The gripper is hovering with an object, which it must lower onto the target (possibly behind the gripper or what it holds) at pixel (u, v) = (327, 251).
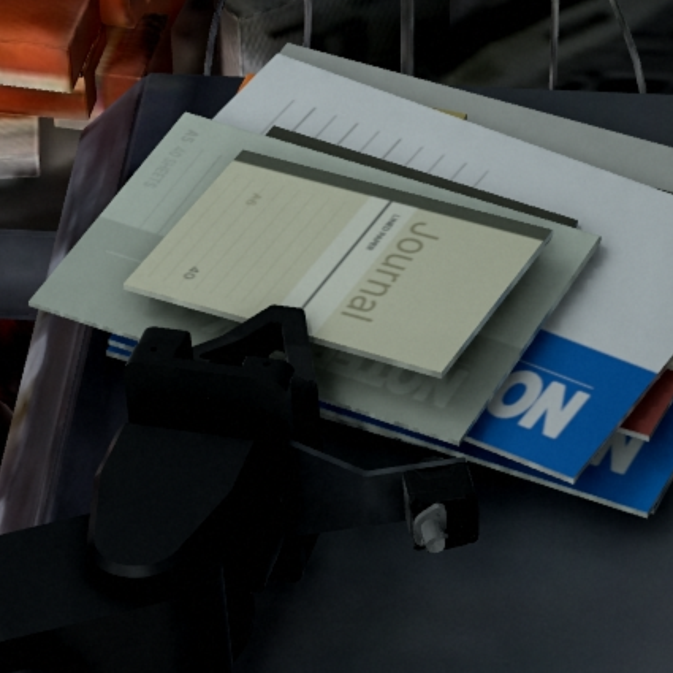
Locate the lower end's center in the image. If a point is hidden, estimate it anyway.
[339, 263]

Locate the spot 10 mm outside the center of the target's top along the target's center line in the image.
[327, 233]

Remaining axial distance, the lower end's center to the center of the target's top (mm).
13.7 mm

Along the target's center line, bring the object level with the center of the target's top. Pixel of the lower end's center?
[340, 288]

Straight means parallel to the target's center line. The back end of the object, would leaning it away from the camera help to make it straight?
No

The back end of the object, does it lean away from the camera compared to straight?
Yes

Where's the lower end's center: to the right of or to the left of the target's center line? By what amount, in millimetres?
right, 4.6 mm

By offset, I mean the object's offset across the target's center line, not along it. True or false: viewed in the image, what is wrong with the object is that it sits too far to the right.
True

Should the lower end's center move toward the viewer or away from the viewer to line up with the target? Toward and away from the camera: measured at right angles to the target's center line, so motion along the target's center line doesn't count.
away

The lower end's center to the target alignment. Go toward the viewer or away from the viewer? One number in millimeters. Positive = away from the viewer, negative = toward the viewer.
23.7

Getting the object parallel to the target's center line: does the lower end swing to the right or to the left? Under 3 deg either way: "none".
none

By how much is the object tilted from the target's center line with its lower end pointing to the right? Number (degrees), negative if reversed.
2

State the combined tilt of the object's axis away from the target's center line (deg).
4 deg
